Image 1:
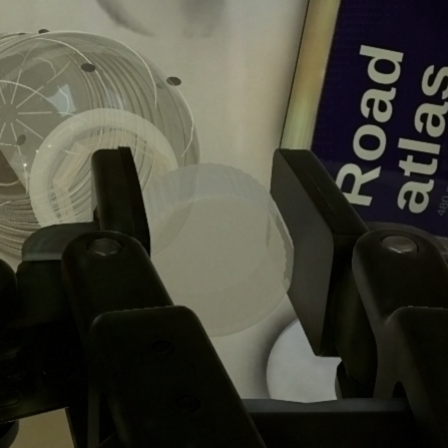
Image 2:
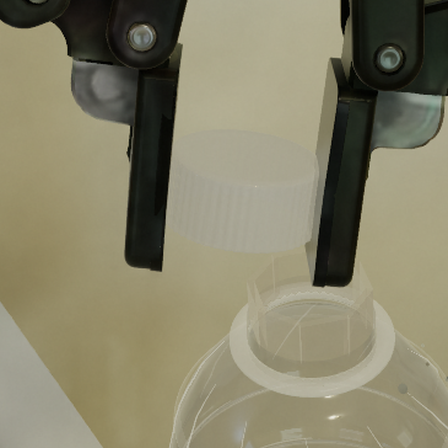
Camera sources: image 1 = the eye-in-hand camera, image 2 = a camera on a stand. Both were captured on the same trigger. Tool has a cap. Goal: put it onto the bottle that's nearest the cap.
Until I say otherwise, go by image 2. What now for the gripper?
Tilt the cap's back end 10° left and 14° toward the camera, pivoting on its leading end. Move the cap 13 mm right and 6 mm toward the camera. Then push it straight on.
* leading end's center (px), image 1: (202, 234)
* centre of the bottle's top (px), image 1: (120, 195)
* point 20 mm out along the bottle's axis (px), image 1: (147, 215)
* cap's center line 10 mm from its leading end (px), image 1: (210, 260)
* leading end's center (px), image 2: (238, 220)
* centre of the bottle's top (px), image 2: (309, 285)
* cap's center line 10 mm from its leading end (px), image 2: (244, 171)
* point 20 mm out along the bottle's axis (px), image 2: (306, 199)
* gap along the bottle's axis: 11 mm
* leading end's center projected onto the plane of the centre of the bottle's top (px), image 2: (241, 267)
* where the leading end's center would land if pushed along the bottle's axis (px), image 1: (183, 222)
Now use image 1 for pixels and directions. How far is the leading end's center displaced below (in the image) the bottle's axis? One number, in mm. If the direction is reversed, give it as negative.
6
